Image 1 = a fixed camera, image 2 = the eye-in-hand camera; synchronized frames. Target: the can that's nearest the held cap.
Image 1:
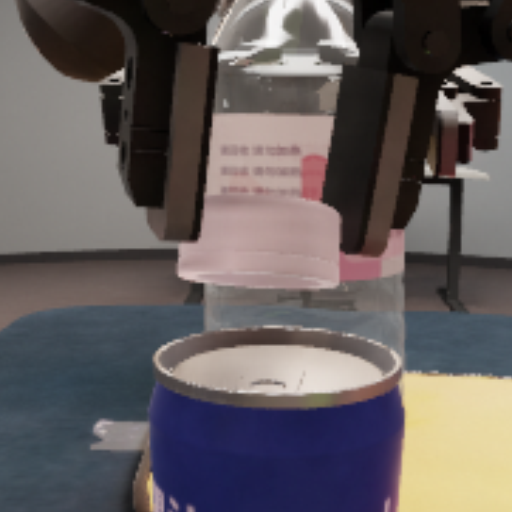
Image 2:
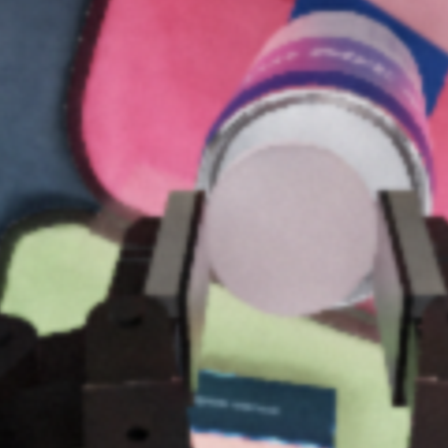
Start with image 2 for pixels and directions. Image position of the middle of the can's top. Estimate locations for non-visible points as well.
(312, 200)
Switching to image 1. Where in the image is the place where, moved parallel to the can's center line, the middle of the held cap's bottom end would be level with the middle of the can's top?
(258, 365)
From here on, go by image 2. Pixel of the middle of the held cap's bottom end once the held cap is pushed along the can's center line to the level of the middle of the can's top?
(297, 190)
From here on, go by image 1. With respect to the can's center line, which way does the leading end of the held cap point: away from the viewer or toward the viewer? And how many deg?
16° toward
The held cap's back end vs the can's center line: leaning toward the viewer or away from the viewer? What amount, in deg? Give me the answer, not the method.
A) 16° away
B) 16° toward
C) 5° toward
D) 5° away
A
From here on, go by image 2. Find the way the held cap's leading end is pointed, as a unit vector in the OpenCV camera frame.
[0.03, 0.02, 1.00]
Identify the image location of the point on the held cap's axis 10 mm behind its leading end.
(290, 228)
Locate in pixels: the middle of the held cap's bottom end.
(288, 221)
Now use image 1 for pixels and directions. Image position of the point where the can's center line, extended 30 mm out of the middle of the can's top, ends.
(277, 222)
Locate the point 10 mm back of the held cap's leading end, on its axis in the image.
(260, 232)
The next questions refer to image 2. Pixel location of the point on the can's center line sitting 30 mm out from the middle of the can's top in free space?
(300, 256)
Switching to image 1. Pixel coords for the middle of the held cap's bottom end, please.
(258, 280)
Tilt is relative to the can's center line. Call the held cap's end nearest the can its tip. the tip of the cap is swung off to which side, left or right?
left
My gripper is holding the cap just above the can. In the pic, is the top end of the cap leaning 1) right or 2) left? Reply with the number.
1
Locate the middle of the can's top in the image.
(277, 367)
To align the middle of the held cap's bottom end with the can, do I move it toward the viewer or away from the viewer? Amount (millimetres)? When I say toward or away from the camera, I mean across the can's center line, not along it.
1.0 mm toward
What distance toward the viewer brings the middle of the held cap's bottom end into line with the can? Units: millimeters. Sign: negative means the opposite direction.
+1.0
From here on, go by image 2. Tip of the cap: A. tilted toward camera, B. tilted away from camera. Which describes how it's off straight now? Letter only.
B
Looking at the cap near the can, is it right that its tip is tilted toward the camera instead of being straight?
No
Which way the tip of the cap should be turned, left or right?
It should be turned to the right.
